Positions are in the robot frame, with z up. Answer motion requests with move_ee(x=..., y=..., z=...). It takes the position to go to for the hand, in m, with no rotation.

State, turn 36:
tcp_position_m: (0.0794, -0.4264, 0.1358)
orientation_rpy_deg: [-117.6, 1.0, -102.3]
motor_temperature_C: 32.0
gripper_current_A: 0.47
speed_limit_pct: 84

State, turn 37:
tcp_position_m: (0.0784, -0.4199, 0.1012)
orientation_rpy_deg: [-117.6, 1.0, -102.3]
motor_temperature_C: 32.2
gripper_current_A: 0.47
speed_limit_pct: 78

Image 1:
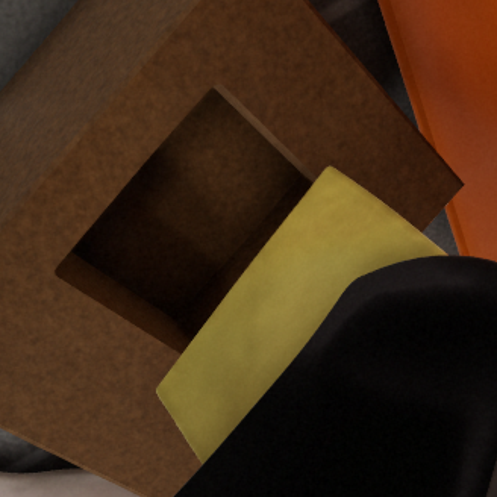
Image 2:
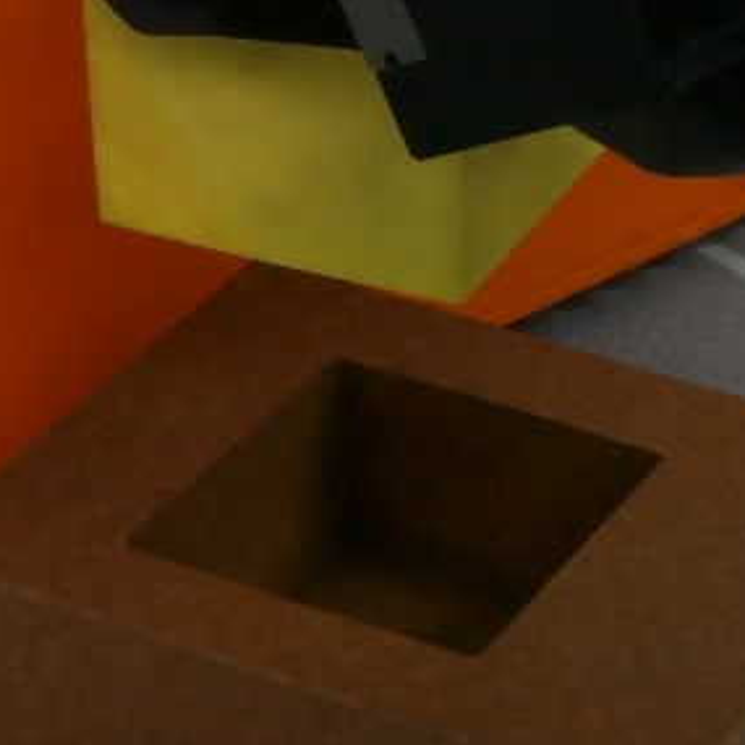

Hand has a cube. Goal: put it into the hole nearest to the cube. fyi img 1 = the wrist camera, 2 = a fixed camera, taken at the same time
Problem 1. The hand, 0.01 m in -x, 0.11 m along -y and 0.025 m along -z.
move_ee(x=0.0684, y=-0.5299, z=0.0762)
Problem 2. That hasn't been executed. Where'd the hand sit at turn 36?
(0.0794, -0.4264, 0.1358)
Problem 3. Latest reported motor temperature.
32.2 C
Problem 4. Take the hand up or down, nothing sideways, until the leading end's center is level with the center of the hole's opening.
move_ee(x=0.0784, y=-0.4199, z=0.0681)
